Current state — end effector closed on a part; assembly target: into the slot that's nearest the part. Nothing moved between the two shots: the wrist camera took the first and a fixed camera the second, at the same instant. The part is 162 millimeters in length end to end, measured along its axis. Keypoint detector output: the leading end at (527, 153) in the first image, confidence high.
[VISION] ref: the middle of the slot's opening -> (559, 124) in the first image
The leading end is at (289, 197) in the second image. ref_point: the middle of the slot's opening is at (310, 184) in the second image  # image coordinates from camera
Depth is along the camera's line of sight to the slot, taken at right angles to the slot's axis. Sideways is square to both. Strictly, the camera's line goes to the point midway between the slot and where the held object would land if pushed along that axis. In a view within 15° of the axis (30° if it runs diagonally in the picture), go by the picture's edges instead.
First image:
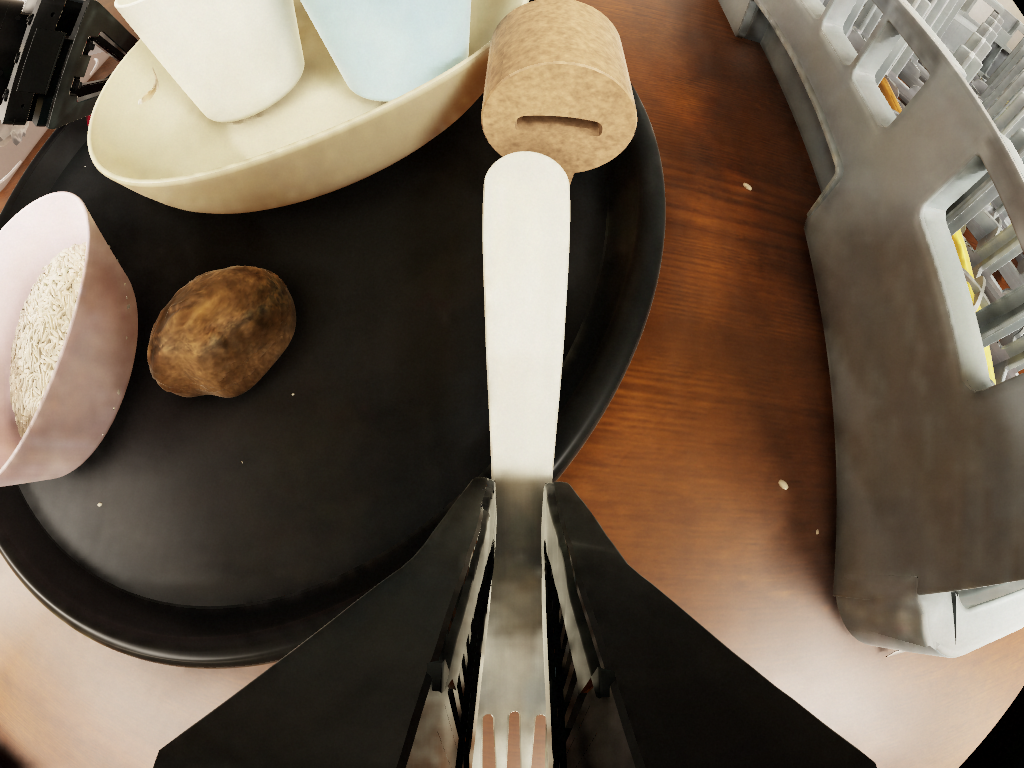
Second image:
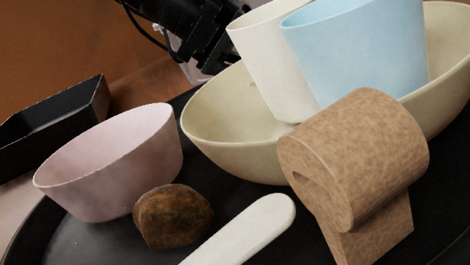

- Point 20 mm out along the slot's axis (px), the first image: (561, 177)
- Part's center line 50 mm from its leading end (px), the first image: (524, 327)
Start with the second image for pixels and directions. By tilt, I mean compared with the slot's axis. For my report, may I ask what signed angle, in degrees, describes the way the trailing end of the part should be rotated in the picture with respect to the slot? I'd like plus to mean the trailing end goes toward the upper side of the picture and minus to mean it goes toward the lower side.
+5.1°
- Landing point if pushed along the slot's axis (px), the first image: (527, 137)
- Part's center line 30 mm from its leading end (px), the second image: (229, 247)
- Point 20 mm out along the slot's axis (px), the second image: (267, 214)
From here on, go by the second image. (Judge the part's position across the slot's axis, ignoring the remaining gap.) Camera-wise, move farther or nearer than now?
Nearer
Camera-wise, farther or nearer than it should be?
Farther
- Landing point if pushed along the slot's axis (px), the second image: (302, 188)
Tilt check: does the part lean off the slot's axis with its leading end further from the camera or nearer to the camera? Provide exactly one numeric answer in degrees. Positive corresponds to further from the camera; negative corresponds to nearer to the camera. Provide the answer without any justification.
-3.1
